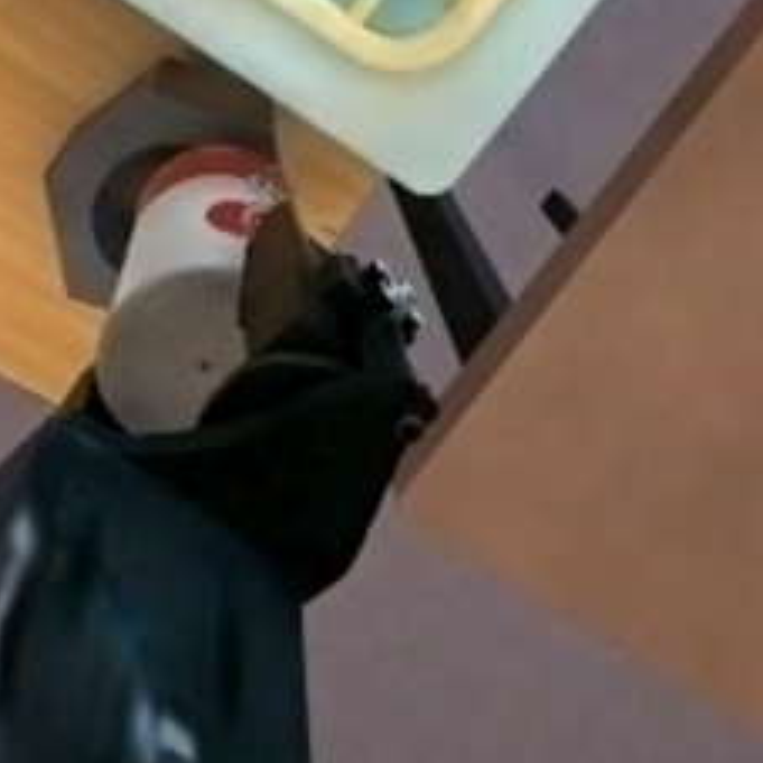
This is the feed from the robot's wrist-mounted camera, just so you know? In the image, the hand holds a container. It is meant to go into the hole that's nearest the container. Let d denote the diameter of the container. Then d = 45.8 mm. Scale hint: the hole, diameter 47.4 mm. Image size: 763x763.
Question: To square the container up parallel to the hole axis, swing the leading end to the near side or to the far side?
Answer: Far side
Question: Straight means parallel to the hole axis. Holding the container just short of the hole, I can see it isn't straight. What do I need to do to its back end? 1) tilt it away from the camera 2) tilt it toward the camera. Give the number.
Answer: 2
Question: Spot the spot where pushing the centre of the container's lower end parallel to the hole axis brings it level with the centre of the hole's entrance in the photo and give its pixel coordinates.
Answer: (221, 194)
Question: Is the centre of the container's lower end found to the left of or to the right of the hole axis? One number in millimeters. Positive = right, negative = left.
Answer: 13.8
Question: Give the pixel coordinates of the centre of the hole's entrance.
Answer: (171, 218)
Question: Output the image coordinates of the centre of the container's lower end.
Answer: (218, 219)
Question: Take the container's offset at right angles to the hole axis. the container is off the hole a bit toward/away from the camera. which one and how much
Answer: toward, 9.5 mm
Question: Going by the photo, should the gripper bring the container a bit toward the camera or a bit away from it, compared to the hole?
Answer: A bit away from the camera, 9.5 mm.
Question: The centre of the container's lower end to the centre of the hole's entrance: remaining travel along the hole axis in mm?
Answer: 16.0 mm
